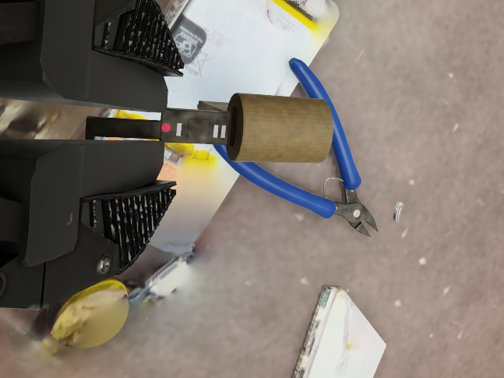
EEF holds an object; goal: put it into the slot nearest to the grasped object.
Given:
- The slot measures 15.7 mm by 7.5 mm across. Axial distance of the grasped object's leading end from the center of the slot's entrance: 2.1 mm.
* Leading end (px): [228, 128]
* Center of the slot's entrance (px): [233, 127]
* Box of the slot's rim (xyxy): [229, 106, 237, 147]
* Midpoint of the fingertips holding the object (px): [153, 126]
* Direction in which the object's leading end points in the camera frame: [0.94, 0.06, 0.34]
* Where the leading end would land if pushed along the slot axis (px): [233, 128]

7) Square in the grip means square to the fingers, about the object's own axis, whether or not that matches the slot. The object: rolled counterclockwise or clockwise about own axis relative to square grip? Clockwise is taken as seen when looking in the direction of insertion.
Clockwise

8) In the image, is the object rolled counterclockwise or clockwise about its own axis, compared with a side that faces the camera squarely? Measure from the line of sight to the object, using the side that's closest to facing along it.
Clockwise

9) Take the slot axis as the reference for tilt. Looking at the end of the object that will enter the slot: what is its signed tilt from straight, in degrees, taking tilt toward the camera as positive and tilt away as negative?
4°

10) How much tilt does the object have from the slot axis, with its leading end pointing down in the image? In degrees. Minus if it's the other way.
0
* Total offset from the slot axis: 0.5 mm
